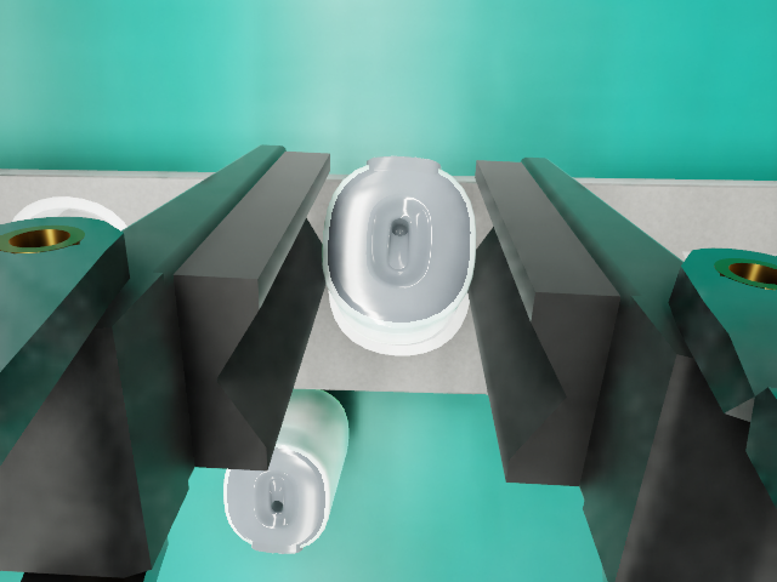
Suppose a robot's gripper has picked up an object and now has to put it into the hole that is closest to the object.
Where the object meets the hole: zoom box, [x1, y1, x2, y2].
[270, 120, 550, 400]
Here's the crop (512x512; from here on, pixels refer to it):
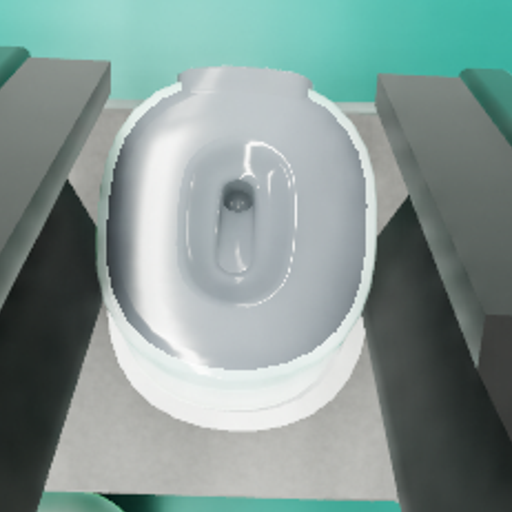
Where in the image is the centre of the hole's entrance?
x=238, y=294
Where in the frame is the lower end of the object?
x=232, y=287
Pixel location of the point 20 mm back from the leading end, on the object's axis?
x=234, y=255
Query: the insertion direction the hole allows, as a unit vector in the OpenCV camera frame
[0.05, -0.23, 0.97]
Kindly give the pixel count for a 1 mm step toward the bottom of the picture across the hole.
7.7
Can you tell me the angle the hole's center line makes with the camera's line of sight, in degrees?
12 degrees
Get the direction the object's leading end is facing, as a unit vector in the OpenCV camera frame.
[0.00, 0.15, 0.99]
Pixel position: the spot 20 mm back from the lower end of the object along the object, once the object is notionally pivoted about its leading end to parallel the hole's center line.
x=226, y=327
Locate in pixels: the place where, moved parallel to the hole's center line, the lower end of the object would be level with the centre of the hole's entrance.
x=234, y=278
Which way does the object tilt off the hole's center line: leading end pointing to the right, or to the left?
left
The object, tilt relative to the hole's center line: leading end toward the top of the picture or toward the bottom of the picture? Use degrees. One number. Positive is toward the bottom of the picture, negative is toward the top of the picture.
+22
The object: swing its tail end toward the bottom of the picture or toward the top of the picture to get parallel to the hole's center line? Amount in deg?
down, 22 degrees
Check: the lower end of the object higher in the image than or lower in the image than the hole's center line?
higher
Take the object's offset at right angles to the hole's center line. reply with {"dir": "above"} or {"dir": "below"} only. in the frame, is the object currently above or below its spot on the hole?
{"dir": "above"}
